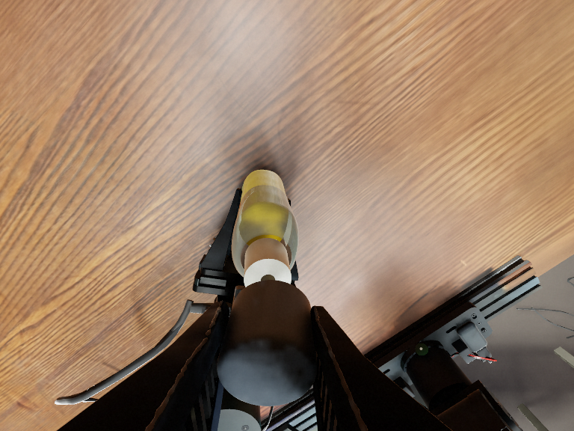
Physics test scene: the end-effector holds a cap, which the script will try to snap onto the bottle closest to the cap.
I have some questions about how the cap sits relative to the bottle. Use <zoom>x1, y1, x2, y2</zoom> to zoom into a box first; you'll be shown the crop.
<zoom>190, 160, 440, 410</zoom>
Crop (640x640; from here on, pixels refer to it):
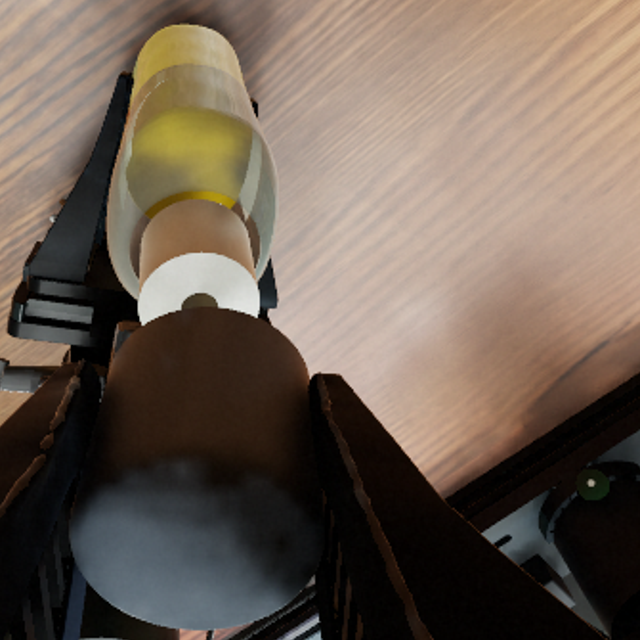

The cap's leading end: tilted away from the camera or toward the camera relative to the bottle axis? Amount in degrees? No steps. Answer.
away, 0.4°

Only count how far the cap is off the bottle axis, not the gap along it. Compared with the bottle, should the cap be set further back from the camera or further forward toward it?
Further back

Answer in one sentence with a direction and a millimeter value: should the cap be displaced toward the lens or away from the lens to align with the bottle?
It should be displaced 9.1 mm away from the lens.

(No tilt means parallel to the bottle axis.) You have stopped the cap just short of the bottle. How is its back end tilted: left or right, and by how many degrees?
Left, 6.4°
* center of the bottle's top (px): [199, 308]
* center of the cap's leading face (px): [209, 392]
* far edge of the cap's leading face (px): [214, 469]
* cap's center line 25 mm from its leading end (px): [197, 540]
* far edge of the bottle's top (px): [203, 358]
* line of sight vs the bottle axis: 35.4°
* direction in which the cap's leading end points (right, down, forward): [0.00, -0.36, 0.93]
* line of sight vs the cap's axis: 42.2°
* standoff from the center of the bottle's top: 35.1 mm
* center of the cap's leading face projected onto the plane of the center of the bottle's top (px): [200, 271]
